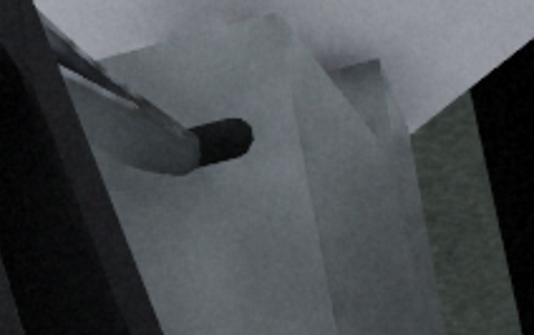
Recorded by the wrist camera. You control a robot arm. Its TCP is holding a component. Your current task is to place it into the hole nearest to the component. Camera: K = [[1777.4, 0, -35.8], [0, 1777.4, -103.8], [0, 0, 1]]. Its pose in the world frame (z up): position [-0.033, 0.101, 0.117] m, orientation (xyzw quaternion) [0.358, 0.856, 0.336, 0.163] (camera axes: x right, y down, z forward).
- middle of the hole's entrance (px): (208, 144)
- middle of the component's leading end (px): (182, 166)
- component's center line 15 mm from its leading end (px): (117, 122)
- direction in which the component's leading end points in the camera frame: [0.46, 0.37, 0.80]
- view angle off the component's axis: 26°
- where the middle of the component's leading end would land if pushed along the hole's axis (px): (186, 169)
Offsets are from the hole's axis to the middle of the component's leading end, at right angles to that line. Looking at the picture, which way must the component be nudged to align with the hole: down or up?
Up
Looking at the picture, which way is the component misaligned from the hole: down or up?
Down
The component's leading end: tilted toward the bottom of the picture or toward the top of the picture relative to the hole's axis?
up
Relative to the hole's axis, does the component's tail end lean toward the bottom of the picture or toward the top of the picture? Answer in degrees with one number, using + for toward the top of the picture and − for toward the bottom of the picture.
-2
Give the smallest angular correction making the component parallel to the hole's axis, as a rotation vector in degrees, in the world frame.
[1, -1, -3]
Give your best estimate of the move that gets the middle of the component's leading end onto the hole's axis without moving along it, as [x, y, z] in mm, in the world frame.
[-2.5, 0.3, -1.8]
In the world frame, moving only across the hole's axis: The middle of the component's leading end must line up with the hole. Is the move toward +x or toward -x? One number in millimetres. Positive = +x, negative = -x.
-2
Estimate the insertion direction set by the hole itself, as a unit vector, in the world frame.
[0.33, 0.89, -0.32]
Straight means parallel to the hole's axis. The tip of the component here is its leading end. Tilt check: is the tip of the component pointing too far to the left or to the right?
right
